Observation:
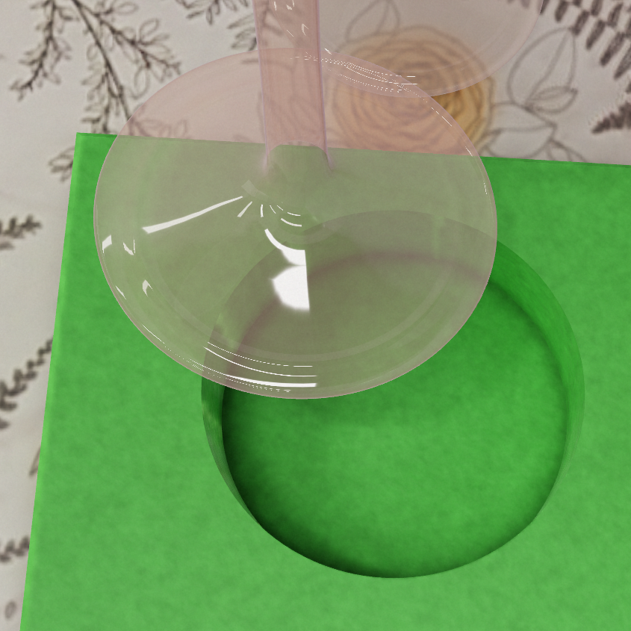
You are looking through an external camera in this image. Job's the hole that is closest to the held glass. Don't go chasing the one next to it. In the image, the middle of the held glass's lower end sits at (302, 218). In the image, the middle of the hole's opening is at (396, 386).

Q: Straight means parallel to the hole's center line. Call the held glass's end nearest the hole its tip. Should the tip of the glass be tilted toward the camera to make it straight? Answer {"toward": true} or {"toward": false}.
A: {"toward": false}

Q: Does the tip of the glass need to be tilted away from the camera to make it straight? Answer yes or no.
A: yes

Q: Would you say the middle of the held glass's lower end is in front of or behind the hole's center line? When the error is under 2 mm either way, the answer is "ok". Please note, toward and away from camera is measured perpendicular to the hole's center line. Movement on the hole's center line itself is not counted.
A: Behind

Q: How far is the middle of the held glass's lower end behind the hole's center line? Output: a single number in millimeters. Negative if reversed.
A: +29.3

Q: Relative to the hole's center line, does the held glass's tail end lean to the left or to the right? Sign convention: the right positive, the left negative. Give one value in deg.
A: +4
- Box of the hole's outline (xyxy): [201, 210, 584, 578]
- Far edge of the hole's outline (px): (369, 211)
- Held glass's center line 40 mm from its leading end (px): (290, 57)
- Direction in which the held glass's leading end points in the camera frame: [-0.14, 0.29, 0.95]
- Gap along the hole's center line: 12.3 mm
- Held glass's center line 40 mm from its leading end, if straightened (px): (271, 81)
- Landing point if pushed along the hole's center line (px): (308, 249)
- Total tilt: 7°
